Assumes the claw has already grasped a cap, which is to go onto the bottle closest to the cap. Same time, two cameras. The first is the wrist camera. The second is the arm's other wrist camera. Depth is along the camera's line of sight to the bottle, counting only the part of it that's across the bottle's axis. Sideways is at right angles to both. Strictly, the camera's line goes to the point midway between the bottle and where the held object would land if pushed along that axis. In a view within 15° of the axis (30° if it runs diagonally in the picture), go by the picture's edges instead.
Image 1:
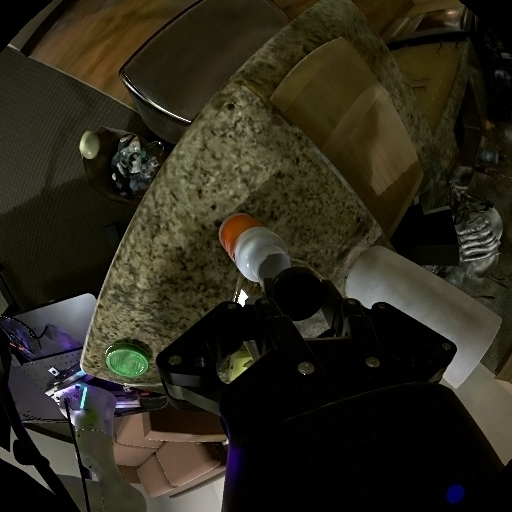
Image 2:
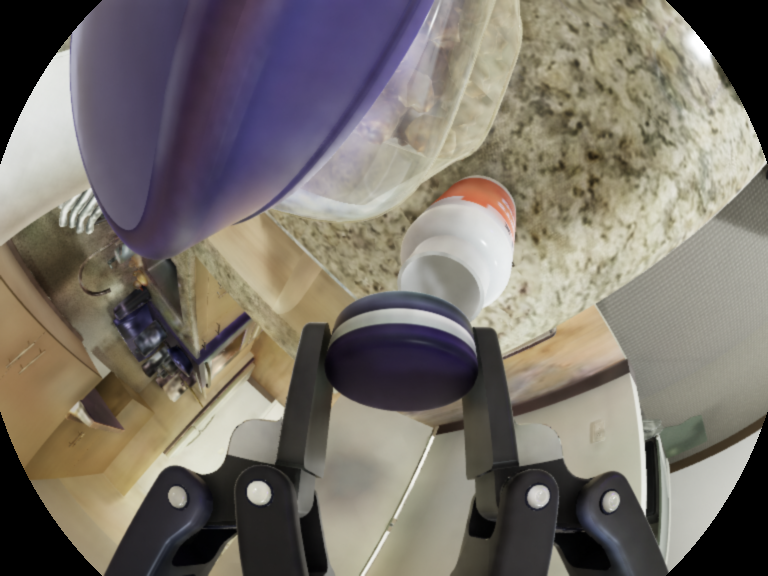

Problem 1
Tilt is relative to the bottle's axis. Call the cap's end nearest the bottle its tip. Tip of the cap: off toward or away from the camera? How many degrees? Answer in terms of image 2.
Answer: Toward, 1.5°

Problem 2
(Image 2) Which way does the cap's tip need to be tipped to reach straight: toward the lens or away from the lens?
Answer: Away from the lens, by 1.5°.

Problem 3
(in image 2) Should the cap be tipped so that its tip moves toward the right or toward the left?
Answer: Its tip should move toward the right.

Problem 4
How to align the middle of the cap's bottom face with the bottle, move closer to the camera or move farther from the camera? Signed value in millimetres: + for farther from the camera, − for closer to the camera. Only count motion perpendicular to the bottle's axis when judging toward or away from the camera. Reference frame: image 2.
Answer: 2

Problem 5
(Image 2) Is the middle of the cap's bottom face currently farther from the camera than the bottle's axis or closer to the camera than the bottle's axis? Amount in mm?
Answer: Closer, 2 mm
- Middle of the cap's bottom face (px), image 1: (295, 290)
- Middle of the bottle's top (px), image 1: (275, 269)
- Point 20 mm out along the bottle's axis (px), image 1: (286, 280)
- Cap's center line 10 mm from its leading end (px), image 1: (297, 296)
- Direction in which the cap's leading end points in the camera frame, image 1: [-0.03, -0.31, 0.95]
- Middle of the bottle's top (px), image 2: (439, 292)
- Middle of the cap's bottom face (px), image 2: (403, 339)
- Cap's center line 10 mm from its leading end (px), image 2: (401, 369)
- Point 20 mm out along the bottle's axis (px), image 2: (421, 327)
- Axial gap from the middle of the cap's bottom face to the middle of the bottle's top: 30 mm
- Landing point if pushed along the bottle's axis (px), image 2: (434, 284)
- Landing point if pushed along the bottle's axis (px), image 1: (277, 272)
